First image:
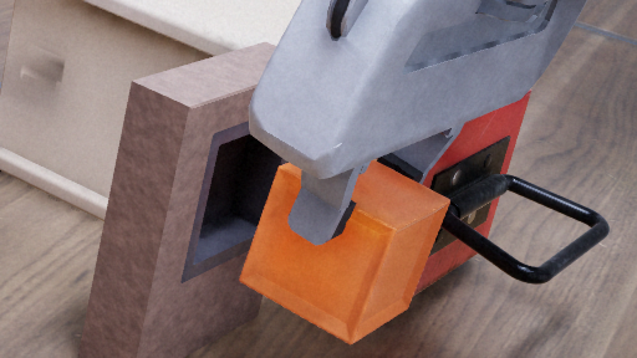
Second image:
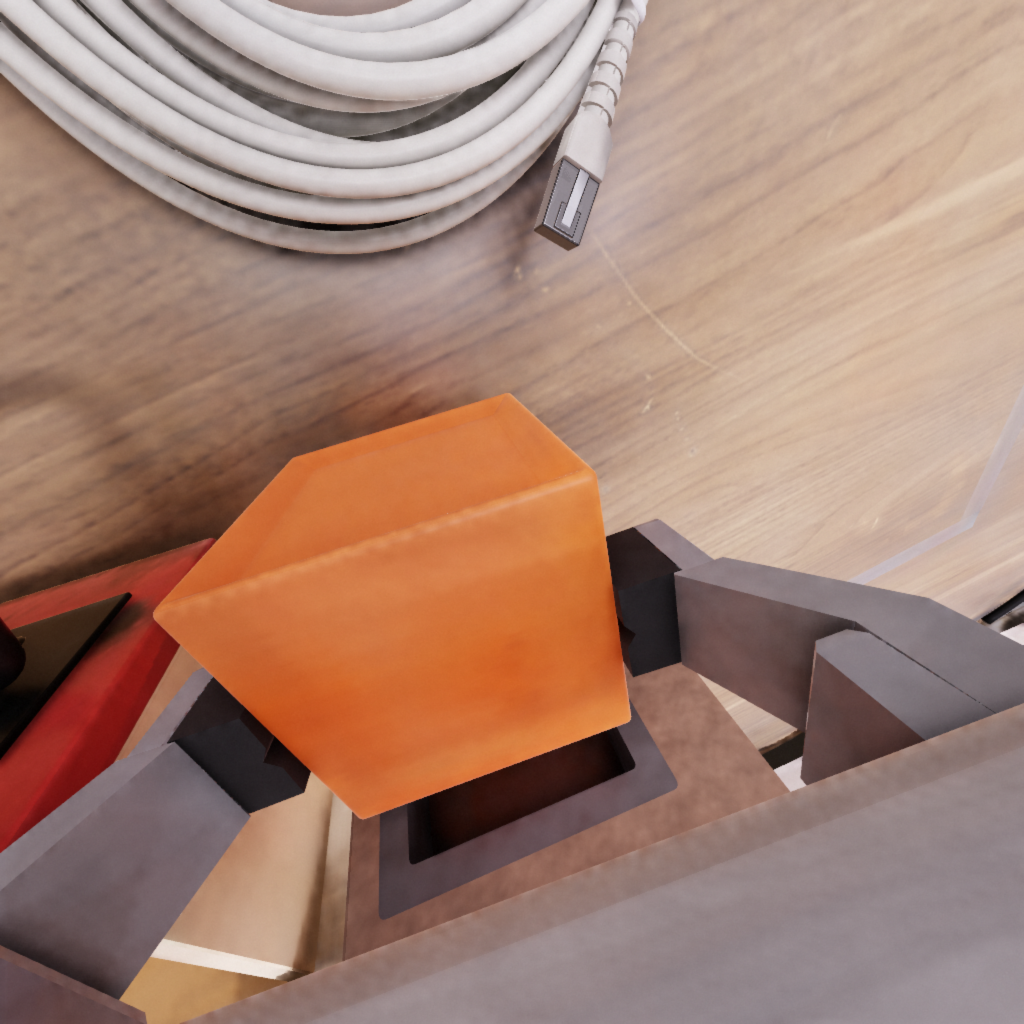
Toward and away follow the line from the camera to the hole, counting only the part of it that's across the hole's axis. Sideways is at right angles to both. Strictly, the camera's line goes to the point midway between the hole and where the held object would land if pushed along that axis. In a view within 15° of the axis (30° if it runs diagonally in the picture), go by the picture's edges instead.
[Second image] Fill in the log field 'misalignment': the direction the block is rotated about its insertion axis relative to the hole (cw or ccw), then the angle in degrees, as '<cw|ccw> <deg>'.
cw 3.2
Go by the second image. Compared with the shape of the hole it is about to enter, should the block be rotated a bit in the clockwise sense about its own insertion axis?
No
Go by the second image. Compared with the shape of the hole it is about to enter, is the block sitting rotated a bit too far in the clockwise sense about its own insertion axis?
Yes
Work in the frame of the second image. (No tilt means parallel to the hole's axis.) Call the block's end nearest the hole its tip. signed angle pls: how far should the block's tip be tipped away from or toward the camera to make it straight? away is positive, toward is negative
+4.8°
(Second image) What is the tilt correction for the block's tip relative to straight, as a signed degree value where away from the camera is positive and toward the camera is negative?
+4.8°
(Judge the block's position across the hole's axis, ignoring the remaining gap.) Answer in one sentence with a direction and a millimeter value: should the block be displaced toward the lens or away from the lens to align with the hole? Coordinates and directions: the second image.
It should be displaced 1 mm away from the lens.
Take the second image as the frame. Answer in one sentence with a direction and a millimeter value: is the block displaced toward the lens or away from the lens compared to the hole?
It is displaced 1 mm toward the lens.
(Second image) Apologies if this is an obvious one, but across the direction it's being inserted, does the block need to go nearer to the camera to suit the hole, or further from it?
further
